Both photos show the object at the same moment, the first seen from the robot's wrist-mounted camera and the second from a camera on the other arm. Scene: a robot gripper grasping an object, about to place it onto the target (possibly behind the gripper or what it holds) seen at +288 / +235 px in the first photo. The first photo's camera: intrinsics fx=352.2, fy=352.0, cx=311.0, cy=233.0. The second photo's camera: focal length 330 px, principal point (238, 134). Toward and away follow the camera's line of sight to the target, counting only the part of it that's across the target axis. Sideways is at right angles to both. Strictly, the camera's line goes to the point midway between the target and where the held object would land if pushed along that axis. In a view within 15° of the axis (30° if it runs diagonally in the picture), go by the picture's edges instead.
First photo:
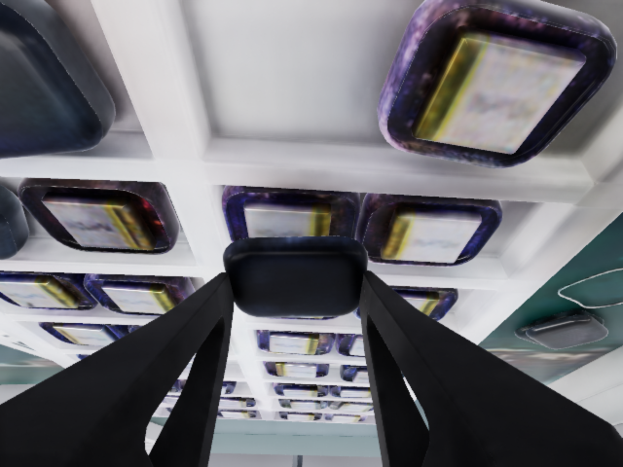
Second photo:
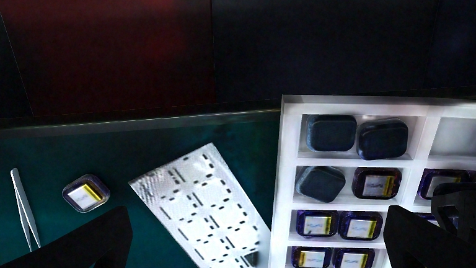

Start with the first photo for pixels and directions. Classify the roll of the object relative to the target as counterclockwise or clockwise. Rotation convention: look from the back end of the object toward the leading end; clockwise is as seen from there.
counterclockwise
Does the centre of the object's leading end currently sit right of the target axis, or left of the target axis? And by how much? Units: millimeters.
4.2 mm right
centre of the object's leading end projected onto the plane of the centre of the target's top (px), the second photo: (446, 190)
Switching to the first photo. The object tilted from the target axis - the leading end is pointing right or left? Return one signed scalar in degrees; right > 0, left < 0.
-1
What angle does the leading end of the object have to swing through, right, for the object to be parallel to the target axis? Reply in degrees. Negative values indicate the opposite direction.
1
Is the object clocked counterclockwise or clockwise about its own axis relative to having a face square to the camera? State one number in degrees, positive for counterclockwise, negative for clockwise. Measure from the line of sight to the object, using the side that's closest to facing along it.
5
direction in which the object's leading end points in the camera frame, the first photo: [0.00, -0.66, 0.75]
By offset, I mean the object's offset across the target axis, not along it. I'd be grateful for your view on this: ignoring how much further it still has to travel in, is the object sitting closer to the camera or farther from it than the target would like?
farther
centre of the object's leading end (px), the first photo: (297, 278)
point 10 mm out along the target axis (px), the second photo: (449, 193)
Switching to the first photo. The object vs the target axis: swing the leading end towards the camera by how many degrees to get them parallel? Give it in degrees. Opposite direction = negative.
11
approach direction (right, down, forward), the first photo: [0.03, -0.79, 0.61]
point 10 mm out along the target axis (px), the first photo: (286, 259)
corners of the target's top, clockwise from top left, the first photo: (242, 208), (332, 212), (326, 258), (250, 255)
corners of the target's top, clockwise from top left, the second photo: (433, 176), (462, 177), (453, 198), (425, 197)
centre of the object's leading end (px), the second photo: (455, 200)
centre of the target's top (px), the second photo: (443, 187)
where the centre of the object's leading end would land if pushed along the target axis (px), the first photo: (299, 241)
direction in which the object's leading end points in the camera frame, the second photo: [0.00, -0.28, 0.96]
